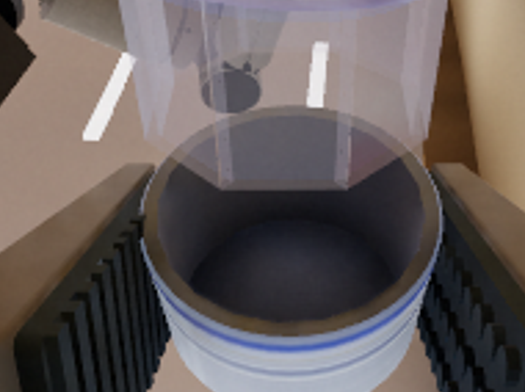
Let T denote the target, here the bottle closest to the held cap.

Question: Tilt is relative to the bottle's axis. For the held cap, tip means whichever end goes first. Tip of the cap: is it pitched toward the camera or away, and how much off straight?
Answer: Toward, 12°
